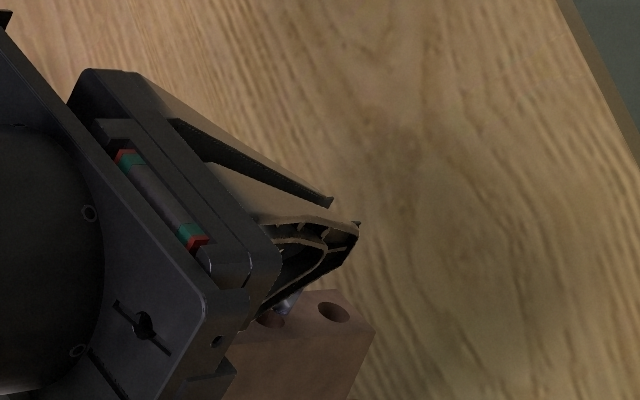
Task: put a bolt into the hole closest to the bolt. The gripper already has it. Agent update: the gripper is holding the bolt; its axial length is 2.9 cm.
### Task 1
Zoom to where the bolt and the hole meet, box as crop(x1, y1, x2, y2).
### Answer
crop(230, 250, 330, 350)
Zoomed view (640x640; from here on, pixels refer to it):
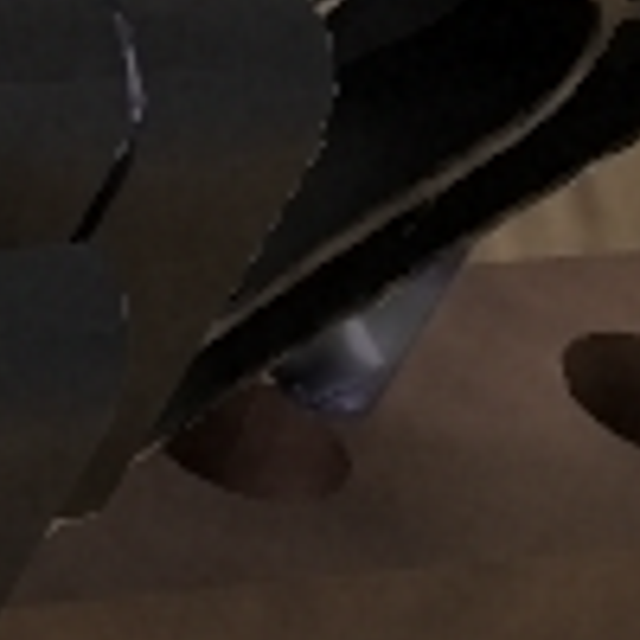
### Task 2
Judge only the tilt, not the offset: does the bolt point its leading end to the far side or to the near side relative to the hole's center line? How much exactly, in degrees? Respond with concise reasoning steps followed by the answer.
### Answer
Leading end at (316, 382)
10 mm back along its center line: (417, 215)
If it were straight, that would be at (395, 190)
The difference has a component of 12.0 px to the near side
At about 11.62 px/mm, that's 12.0 / 11.62 = 1.0 mm
Its rear end leans asin(1.0 / 10) = 6° that way, so its leading end points to the far side
Answer: far side, 6°
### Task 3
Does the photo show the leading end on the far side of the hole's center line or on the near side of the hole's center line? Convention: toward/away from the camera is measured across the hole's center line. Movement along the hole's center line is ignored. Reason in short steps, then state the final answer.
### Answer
Leading end at (316, 382), hole at (243, 433)
Gap along the axis ≈ 2.3 mm
Pushed straight in, it lands at (298, 425)
Its miss has a component of 28.8 px to the far side
Scale that way ≈ 12.03 px/mm
Offset = 28.8 / 12.03 = 2.4 mm
Answer: far side
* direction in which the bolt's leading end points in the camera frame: [-0.44, 0.73, 0.52]
